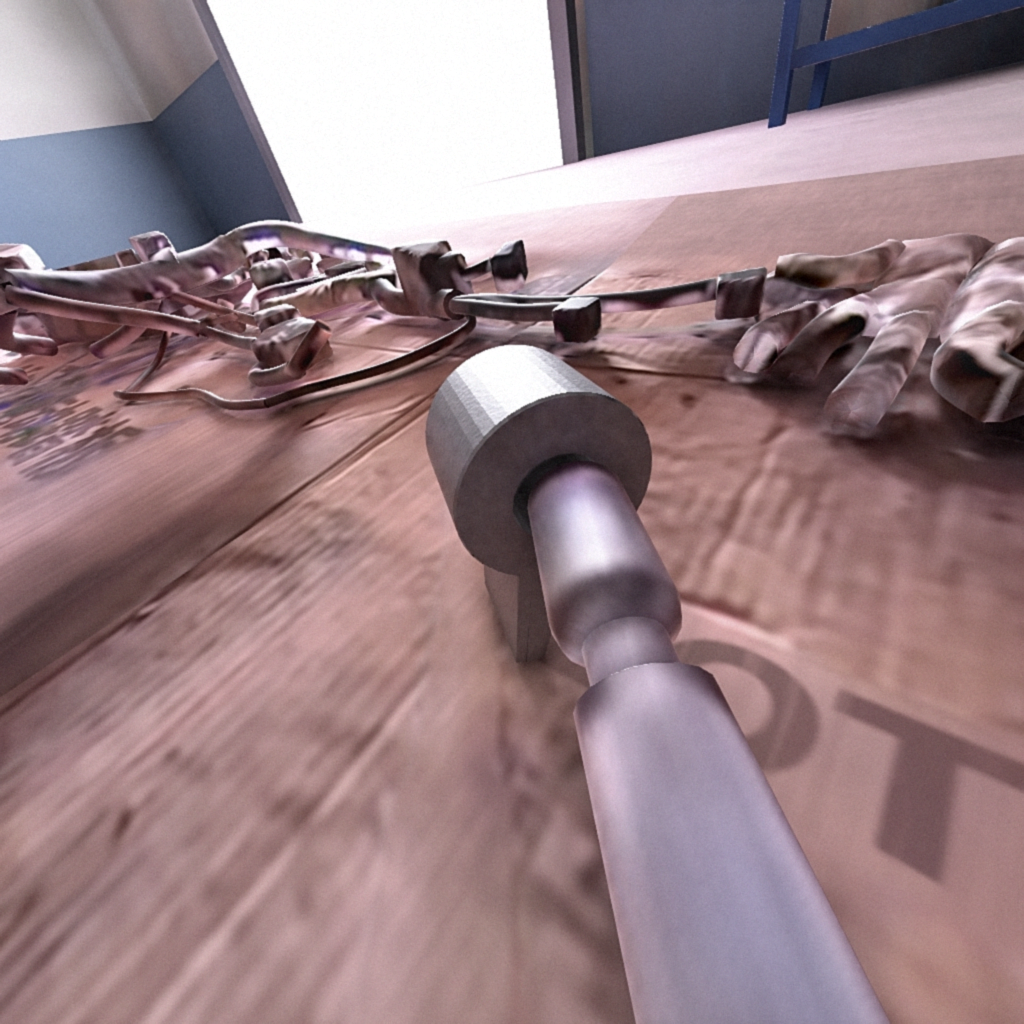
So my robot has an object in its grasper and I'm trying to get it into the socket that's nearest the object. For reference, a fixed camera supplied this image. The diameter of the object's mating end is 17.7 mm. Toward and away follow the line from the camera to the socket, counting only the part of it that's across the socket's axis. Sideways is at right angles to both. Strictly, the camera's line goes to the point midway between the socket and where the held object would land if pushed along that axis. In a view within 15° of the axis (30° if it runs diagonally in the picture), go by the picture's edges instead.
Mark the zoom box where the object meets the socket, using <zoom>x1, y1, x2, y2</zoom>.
<zoom>424, 300, 1024, 900</zoom>
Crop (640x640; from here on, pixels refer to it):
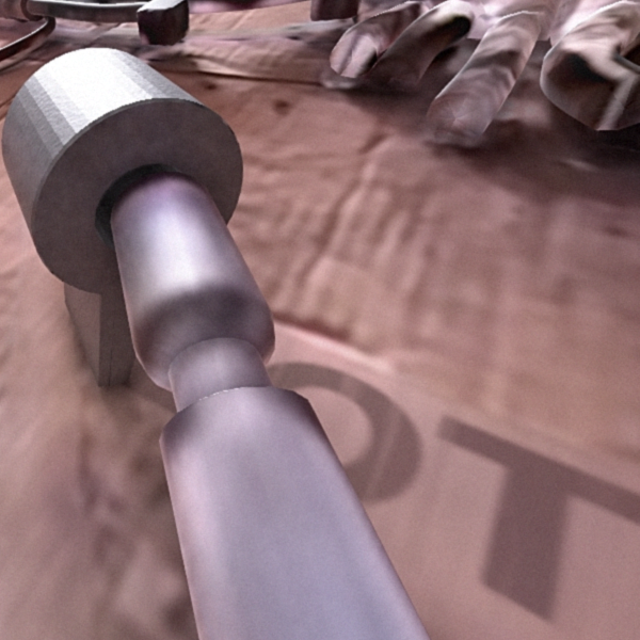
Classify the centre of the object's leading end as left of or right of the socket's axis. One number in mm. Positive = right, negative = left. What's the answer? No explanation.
2
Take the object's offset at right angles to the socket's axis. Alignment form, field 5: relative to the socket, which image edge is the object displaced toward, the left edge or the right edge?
Right edge
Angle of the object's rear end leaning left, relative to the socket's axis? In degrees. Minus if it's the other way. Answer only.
12
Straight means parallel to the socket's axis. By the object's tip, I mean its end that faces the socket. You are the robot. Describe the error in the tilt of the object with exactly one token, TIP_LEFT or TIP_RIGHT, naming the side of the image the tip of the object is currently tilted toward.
TIP_RIGHT
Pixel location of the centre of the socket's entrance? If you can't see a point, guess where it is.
(144, 210)
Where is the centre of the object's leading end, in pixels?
(160, 213)
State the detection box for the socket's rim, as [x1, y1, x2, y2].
[94, 163, 191, 252]
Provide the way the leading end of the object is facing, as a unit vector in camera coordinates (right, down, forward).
[-0.08, -0.60, 0.80]
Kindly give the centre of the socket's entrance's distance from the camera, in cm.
8.2 cm
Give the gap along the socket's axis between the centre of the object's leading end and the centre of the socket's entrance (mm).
3
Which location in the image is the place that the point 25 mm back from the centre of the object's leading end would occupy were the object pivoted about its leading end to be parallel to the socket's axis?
(243, 315)
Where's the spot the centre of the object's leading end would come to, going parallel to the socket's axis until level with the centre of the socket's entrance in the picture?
(152, 203)
